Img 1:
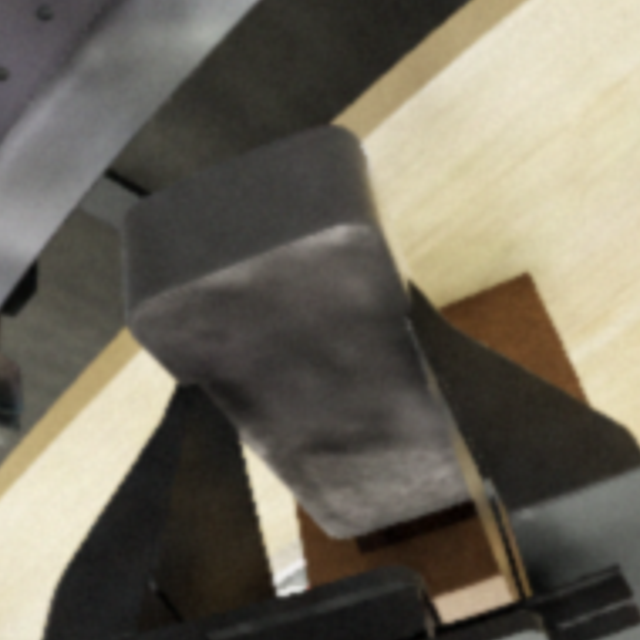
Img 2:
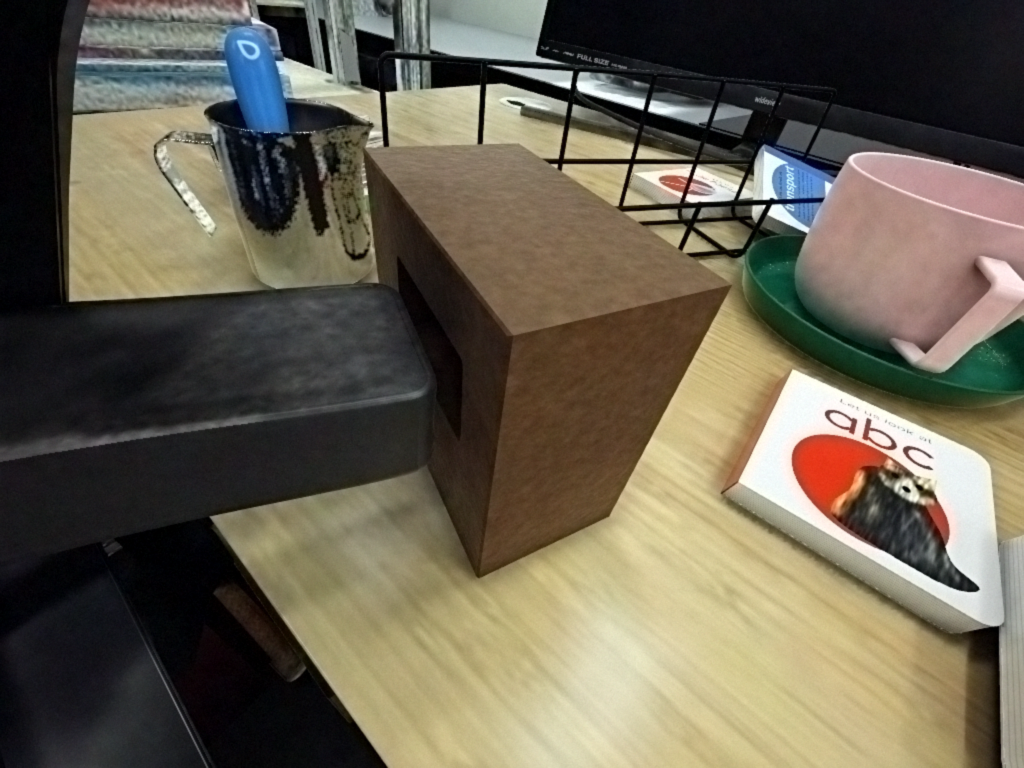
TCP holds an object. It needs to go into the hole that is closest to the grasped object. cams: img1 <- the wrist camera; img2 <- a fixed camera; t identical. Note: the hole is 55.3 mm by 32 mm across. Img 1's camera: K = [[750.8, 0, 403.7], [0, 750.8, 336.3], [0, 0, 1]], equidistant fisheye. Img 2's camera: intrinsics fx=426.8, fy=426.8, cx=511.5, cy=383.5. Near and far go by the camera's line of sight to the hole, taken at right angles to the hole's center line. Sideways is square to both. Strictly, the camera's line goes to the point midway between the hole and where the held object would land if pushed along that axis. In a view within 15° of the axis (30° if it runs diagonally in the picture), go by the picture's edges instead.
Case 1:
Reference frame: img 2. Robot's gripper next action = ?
Swing the object's tail end 6° toward the bottom of the picture, pivoting on its leading end. Move the object 6.8 mm toward the top of the picture and 2.3 mm away from the viewer. Then slide it straight in.
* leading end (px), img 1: (403, 478)
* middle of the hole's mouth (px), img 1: (428, 486)
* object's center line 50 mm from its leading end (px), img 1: (356, 406)
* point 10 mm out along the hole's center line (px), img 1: (418, 473)
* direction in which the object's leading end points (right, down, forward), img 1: [0.24, 0.54, 0.81]
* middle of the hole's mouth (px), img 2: (425, 342)
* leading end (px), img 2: (418, 368)
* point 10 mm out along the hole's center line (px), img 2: (392, 350)
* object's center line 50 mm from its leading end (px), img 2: (215, 395)
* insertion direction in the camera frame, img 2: [0.88, -0.25, 0.40]
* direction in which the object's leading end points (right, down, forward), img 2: [0.90, -0.15, 0.41]
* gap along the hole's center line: 4.6 mm
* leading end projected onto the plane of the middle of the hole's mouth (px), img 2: (433, 364)
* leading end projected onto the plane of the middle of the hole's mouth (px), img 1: (408, 484)
